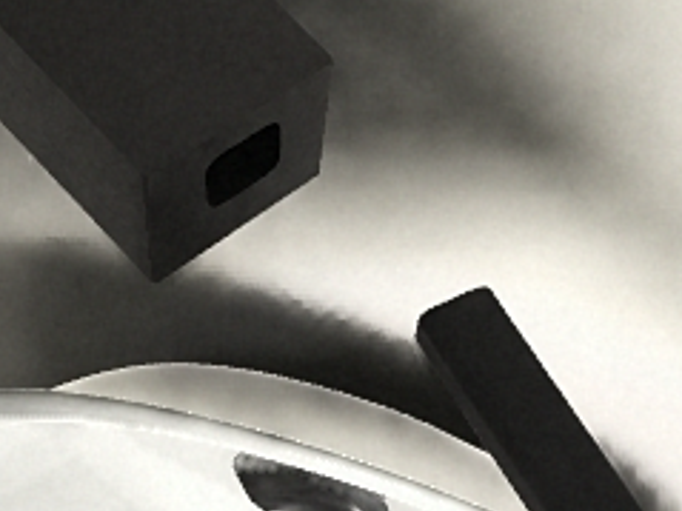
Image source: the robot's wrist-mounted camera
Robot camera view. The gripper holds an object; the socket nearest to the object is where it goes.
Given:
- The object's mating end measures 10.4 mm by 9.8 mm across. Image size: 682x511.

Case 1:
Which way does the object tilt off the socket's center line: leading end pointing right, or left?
right
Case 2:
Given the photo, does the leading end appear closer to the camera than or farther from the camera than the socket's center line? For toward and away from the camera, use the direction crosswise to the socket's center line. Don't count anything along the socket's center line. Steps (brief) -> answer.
Leading end at [448, 306], socket at [244, 165]
Gap along the axis ≈ 31.2 mm
Pushed straight in, it lands at [273, 128]
Its miss has a component of 6.4 px closer to the camera
Scale that way ≈ 3.56 px/mm
Offset = 6.4 / 3.56 = 1.8 mm
So: closer
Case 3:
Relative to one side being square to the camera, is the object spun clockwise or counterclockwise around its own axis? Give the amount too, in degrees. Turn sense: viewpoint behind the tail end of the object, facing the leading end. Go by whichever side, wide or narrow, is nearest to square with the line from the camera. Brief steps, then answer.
Across its leading end, its midline runs from [412, 326] to [483, 287]
Square to the camera, that would run from [412, 330] to [484, 283]
So it's rolled about 19° clockwise
So: clockwise, 19 degrees
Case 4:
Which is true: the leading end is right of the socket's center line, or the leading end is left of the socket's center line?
right
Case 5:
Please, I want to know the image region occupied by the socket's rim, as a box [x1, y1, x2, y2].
[205, 122, 281, 207]
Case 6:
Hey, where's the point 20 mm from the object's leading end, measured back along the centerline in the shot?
[541, 446]
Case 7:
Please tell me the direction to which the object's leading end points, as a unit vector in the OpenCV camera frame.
[-0.55, -0.82, 0.17]
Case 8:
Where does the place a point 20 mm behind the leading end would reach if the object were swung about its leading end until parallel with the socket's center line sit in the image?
[566, 426]
